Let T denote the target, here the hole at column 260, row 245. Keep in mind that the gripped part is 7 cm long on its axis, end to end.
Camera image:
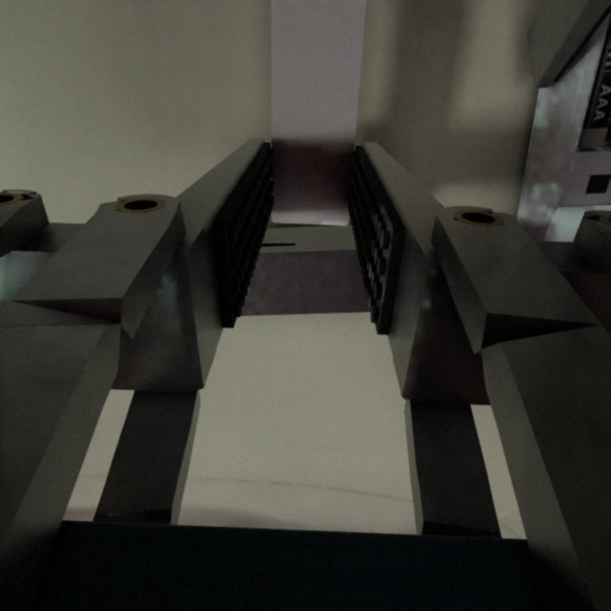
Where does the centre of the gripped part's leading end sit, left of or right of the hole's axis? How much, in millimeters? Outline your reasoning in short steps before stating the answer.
Leading end at [310, 223], hole at [260, 245]
Gap along the axis ≈ 9.7 mm
Pushed straight in, it lands at [311, 251]
Its miss has a component of 50.6 px right
Scale that way ≈ 2.81 px/mm
Offset = 50.6 / 2.81 = 18.0 mm
So: 18.0 mm right
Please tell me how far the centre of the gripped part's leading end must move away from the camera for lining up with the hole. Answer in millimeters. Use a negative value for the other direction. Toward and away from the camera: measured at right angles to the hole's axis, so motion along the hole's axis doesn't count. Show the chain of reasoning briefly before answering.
Leading end at [310, 223], hole at [260, 245]
Gap along the axis ≈ 9.7 mm
Pushed straight in, it lands at [311, 251]
Its miss has a component of 10.0 px towards the camera
Scale that way ≈ 0.8 px/mm
Offset = 10.0 / 0.8 = 12.5 mm
So: 12.5
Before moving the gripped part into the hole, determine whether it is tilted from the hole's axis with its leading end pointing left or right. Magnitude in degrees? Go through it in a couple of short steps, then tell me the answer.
Leading end at [310, 223]
50 mm back along its center line: [316, 48]
If it were straight, that would be at [302, 48]
The difference has a component of 14.4 px right
At about 3.53 px/mm, that's 14.4 / 3.53 = 4.1 mm
Its tail end leans asin(4.1 / 50) = 5° that way, so its leading end points left
So: 5 degrees left
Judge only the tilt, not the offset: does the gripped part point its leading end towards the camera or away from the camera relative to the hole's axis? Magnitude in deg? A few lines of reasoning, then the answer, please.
Leading end at [310, 223]
50 mm back along its center line: [316, 48]
If it were straight, that would be at [302, 48]
The difference has a component of 0.1 px away from the camera
At about 0.63 px/mm, that's 0.1 / 0.63 = 0.2 mm
Its tail end leans asin(0.2 / 50) = 0° that way
So: 0 degrees
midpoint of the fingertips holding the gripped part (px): [311, 178]
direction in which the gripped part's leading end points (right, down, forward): [-0.03, 0.91, 0.41]
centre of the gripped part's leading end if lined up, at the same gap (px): [257, 218]
